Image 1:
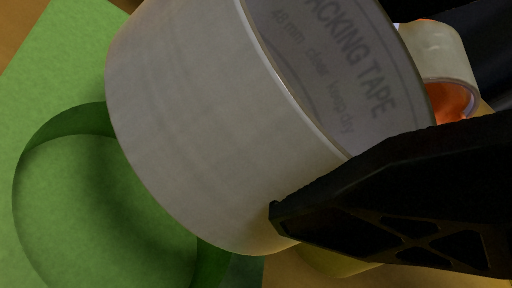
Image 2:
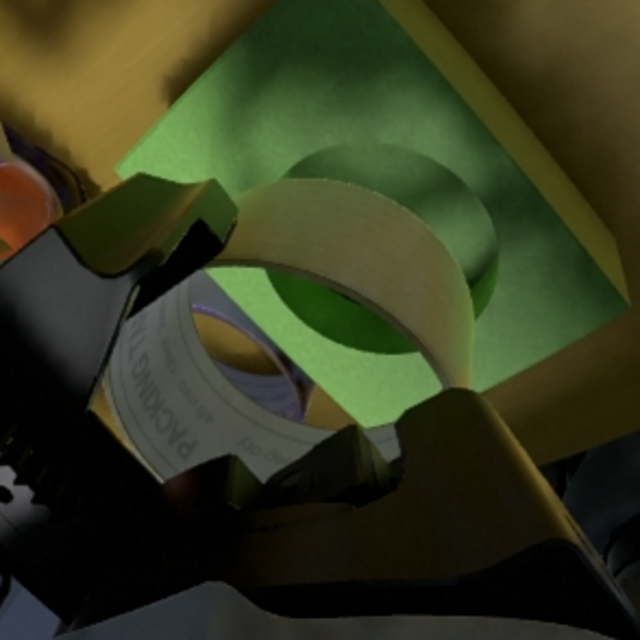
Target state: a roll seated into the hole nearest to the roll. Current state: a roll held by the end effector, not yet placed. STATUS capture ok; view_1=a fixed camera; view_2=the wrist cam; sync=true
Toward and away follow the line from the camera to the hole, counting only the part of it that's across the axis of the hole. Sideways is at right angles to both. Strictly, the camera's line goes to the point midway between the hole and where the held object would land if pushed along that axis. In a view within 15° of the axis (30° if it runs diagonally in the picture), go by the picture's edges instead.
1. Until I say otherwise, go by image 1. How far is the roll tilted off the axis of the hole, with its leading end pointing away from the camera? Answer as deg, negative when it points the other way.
-4

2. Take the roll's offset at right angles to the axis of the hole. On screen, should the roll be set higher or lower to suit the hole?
lower

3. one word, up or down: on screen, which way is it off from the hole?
up

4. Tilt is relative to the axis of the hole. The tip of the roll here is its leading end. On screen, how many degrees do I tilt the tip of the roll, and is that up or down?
3°, down

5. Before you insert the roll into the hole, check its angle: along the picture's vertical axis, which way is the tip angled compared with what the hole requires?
Up

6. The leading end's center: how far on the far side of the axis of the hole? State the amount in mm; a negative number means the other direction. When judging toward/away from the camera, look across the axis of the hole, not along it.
8.5

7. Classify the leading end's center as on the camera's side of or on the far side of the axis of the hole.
Far side
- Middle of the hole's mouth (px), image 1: (139, 203)
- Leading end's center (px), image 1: (227, 123)
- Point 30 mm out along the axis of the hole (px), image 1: (184, 168)
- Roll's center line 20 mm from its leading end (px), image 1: (275, 90)
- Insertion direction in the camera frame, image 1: [-0.62, 0.44, 0.65]
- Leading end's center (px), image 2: (321, 320)
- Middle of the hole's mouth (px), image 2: (374, 258)
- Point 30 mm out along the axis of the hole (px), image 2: (353, 309)
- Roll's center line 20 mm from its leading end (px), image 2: (301, 362)
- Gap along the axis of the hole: 47.6 mm
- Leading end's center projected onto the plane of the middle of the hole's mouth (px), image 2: (361, 236)
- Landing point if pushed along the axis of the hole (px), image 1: (150, 185)

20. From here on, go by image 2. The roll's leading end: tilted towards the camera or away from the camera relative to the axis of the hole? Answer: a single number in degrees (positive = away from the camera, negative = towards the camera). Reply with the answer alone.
5
